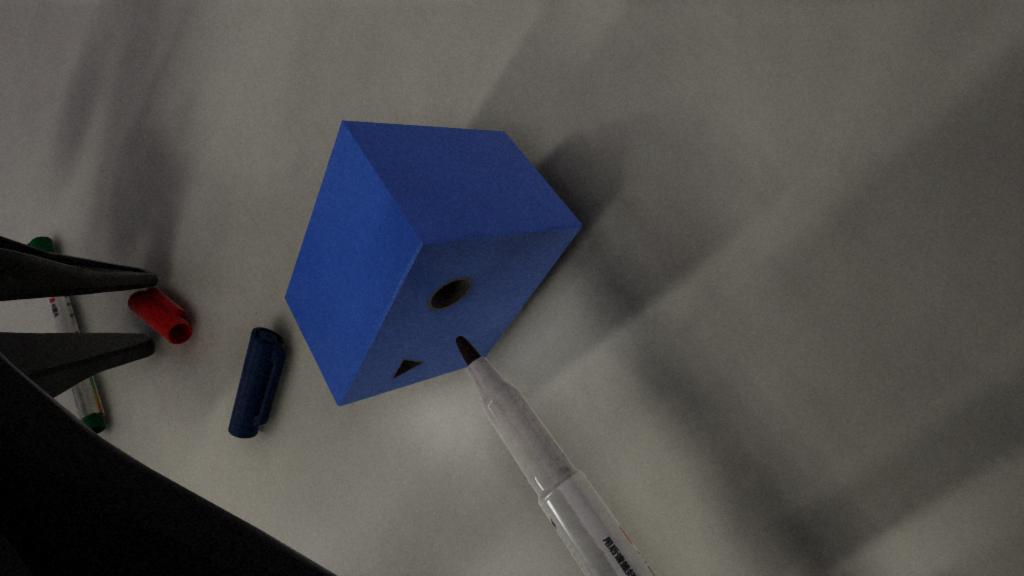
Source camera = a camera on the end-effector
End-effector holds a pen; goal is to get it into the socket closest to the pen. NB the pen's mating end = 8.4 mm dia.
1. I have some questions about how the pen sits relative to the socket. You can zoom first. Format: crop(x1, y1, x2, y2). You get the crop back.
crop(350, 250, 570, 470)
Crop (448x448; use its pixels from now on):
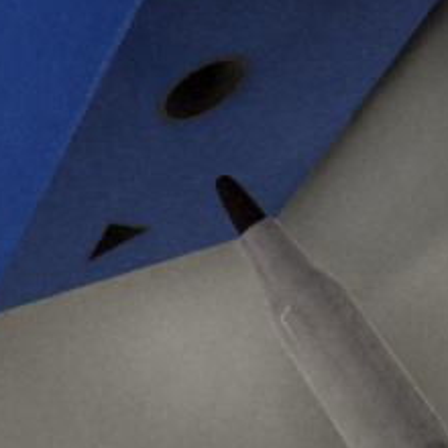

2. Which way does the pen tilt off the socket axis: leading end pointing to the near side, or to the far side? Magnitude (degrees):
near side, 4 deg

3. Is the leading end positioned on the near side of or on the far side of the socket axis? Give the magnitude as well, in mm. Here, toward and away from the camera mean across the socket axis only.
far side, 4.8 mm

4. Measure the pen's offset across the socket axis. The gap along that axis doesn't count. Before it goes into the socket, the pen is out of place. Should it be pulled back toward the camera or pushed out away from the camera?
Pulled back

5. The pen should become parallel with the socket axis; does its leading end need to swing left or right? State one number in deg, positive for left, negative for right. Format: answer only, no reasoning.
-2

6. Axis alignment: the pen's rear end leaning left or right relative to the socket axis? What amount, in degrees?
right, 2 deg
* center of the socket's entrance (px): (204, 90)
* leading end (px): (219, 177)
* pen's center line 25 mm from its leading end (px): (358, 380)
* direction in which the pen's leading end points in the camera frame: [-0.57, -0.75, 0.34]
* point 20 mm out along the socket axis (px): (306, 247)
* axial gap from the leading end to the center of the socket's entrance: 7.1 mm
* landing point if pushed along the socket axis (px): (186, 125)
